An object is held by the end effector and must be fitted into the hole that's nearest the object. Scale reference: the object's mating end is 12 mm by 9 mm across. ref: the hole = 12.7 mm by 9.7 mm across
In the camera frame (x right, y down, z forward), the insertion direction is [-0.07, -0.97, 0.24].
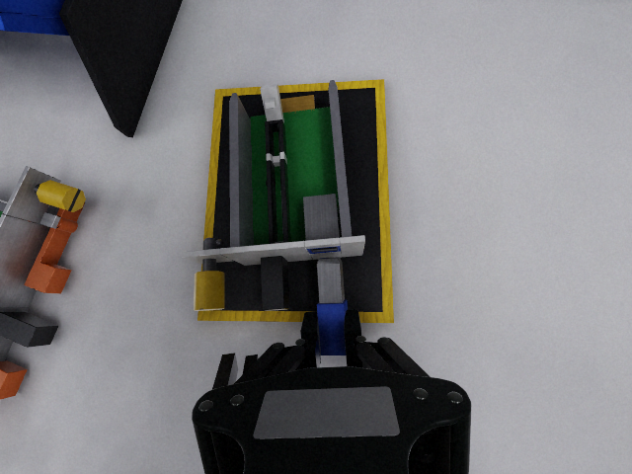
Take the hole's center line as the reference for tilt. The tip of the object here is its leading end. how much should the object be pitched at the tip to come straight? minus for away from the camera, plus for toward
-13°

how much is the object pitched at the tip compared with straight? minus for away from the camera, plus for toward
+13°

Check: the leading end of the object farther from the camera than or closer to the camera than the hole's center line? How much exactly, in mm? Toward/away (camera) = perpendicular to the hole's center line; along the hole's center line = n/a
Hard to tell from this view: probably between 3.0 mm closer and 8.0 mm farther. A closer look or another angle would help.

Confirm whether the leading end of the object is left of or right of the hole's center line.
right

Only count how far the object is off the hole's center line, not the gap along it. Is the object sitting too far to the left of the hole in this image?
No
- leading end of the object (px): (329, 257)
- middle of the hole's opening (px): (324, 250)
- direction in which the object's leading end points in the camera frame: [-0.07, -1.00, 0.02]
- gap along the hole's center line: 3.7 mm
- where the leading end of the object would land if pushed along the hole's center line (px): (328, 250)
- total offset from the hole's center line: 3.4 mm
